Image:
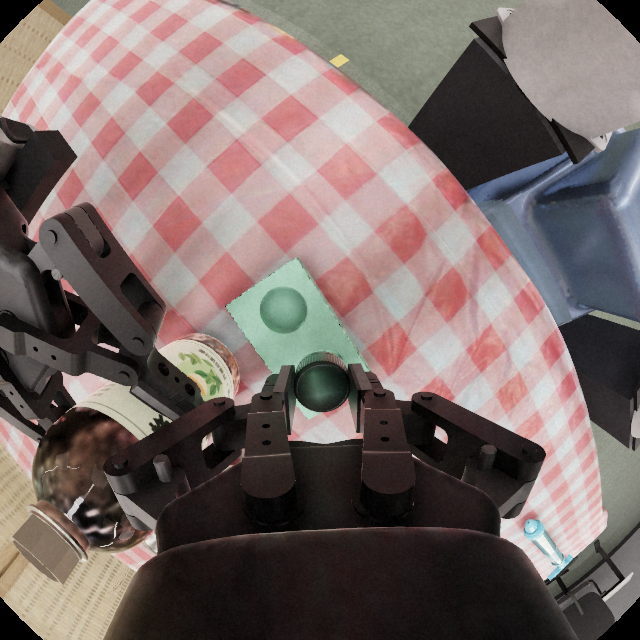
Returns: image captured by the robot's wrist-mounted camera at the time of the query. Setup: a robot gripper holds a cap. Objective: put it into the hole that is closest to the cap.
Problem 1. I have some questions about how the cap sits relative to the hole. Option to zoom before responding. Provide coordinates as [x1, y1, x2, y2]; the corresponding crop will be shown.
[250, 310, 380, 440]
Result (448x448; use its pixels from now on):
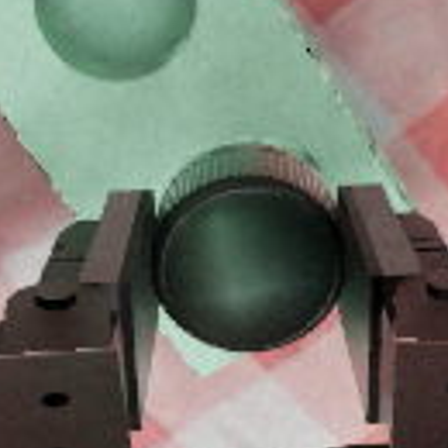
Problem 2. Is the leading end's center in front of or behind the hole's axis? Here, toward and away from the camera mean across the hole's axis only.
in front
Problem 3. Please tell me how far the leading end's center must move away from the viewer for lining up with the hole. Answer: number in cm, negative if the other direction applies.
0.93
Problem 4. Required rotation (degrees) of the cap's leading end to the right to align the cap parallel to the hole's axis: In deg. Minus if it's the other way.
1
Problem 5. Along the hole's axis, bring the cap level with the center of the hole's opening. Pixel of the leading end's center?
[245, 165]
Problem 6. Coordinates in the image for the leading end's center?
[247, 227]
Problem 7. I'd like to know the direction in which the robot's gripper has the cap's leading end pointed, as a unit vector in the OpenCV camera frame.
[-0.01, -0.19, 0.98]
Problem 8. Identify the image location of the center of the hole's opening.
[257, 210]
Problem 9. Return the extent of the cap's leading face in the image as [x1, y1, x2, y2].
[156, 141, 337, 308]
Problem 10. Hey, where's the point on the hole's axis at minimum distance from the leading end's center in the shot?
[260, 278]
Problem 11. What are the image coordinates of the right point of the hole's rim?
[336, 207]
